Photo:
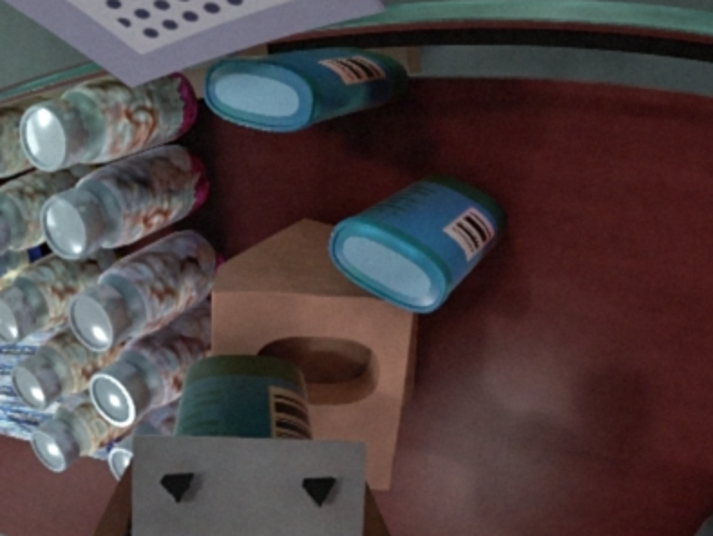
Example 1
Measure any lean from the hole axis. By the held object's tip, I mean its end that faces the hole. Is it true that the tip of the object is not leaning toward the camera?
No
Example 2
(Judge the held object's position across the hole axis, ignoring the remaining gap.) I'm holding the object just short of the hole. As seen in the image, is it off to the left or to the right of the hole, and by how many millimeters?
To the left, 24.4 mm
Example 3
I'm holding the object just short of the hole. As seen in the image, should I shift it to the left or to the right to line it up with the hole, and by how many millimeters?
To the right, 24.4 mm
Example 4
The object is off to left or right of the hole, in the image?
Left
